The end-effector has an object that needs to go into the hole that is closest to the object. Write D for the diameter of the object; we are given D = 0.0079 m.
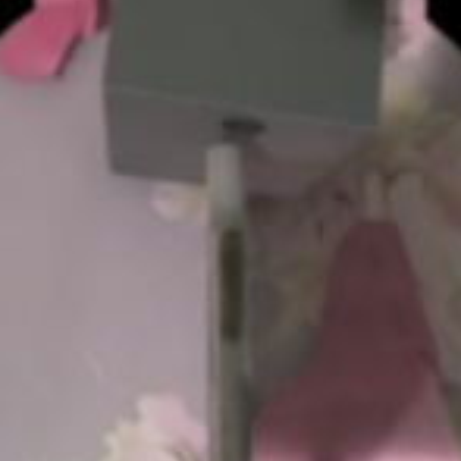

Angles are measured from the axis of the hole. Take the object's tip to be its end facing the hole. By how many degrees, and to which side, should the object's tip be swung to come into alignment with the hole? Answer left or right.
6 degrees, right
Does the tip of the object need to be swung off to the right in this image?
Yes.
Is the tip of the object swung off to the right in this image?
No.
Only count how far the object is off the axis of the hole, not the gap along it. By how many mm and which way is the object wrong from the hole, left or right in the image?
3 mm left
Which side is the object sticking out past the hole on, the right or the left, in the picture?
left
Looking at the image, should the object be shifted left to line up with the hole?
No
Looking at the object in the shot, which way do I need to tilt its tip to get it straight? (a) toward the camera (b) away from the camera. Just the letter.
a
